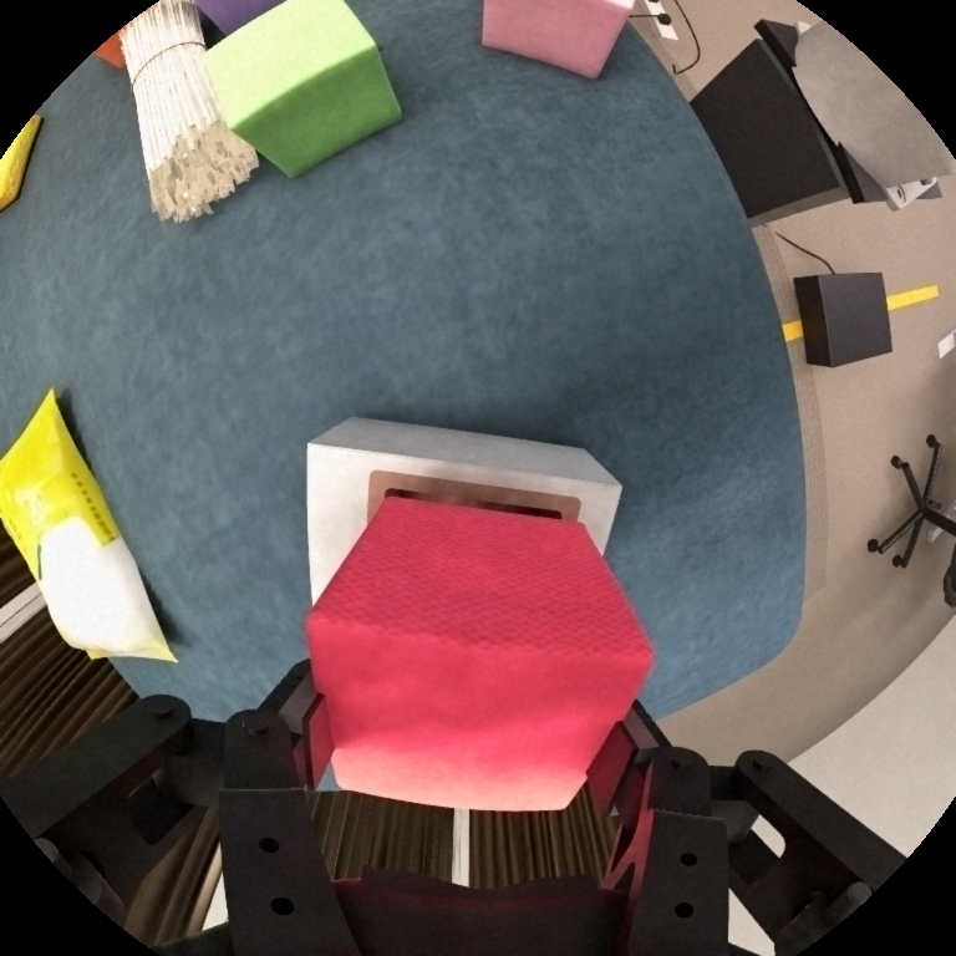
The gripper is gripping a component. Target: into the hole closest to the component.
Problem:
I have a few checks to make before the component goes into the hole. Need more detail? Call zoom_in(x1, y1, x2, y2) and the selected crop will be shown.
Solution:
zoom_in(250, 280, 800, 830)
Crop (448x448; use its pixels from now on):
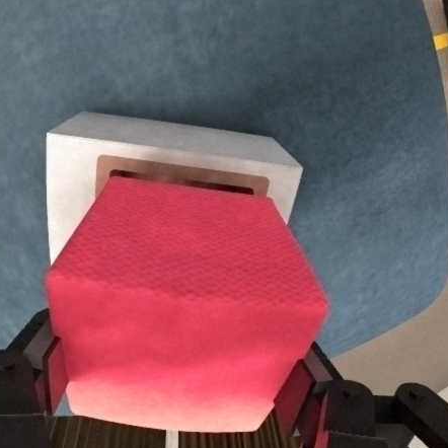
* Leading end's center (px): [181, 254]
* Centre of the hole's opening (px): [173, 242]
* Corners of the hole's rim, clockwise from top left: [109, 168], [255, 188], [226, 297], [104, 283]
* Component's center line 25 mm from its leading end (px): [180, 289]
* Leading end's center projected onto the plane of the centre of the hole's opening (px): [181, 232]
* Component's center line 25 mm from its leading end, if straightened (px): [181, 290]
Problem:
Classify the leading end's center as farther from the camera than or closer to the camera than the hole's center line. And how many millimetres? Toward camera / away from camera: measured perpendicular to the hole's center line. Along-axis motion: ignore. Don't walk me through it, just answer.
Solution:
6 mm closer
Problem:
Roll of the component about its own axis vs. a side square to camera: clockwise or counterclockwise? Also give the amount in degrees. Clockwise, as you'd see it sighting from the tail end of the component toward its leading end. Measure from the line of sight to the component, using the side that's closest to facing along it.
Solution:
6° clockwise
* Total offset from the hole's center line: 7 mm
